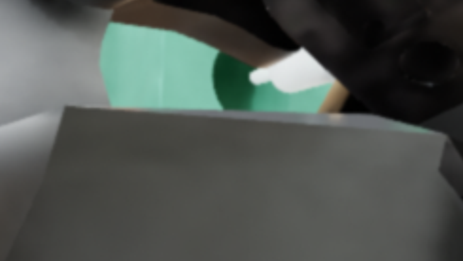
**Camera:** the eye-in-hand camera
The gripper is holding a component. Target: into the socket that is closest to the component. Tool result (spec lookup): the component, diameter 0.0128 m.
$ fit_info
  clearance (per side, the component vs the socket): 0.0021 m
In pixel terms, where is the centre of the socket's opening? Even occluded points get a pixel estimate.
(252, 83)
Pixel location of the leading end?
(252, 78)
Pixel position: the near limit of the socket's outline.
(217, 98)
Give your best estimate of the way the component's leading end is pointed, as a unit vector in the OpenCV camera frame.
[-0.51, 0.21, 0.83]
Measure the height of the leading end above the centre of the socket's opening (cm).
0.54
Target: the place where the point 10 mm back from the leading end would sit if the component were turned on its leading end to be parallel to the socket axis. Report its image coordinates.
(287, 63)
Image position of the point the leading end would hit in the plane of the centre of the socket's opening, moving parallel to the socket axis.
(234, 86)
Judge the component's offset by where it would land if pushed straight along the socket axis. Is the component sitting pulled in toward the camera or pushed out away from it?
Pulled in toward the camera, 3.9 mm.
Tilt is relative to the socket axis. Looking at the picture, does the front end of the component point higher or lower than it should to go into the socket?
higher
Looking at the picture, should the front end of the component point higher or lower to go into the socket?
lower
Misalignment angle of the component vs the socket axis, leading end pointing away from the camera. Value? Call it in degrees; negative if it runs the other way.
2.6
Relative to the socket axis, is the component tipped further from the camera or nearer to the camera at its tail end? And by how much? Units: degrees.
2.6° nearer
